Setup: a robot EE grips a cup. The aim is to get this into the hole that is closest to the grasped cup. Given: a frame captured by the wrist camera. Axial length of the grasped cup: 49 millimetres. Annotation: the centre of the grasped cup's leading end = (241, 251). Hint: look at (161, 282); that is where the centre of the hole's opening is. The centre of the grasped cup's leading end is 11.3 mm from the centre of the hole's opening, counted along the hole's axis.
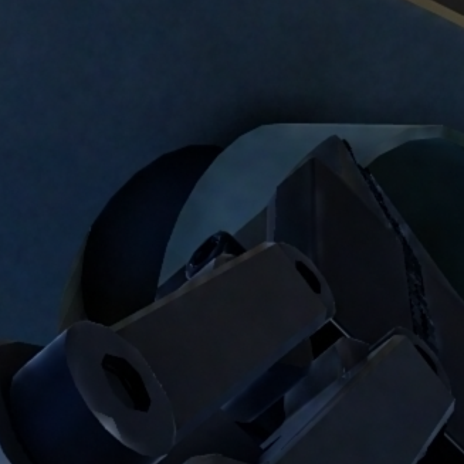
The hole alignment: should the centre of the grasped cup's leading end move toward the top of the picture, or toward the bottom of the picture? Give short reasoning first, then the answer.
Leading end at (241, 251), hole at (161, 282)
Gap along the axis ≈ 11.3 mm
Pushed straight in, it lands at (242, 231)
Its miss has a component of 50.0 px toward the top of the picture
Scale that way ≈ 7.05 px/mm
Offset = 50.0 / 7.05 = 7.1 mm
Final answer: Down

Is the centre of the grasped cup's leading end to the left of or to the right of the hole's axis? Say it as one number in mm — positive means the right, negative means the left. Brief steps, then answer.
Leading end at (241, 251), hole at (161, 282)
Gap along the axis ≈ 11.3 mm
Pushed straight in, it lands at (242, 231)
Its miss has a component of 81.0 px to the right
Scale that way ≈ 7.04 px/mm
Offset = 81.0 / 7.04 = 11.5 mm
Final answer: 11.5

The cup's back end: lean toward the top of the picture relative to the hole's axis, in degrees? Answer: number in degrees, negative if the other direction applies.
4

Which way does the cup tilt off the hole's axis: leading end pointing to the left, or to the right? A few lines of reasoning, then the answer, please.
Leading end at (241, 251)
10 mm back along its center line: (266, 263)
If it were straight, that would be at (239, 271)
The difference has a component of 26.4 px to the right
At about 7.74 px/mm, that's 26.4 / 7.74 = 3.4 mm
Its back end leans asin(3.4 / 10) = 20° that way, so its leading end points to the left
Final answer: Left
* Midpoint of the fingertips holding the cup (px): (324, 148)
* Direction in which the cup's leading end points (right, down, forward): [-0.35, 0.09, 0.93]
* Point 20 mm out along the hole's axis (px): (151, 323)
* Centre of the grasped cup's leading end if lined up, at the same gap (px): (155, 304)
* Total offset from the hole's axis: 13.5 mm
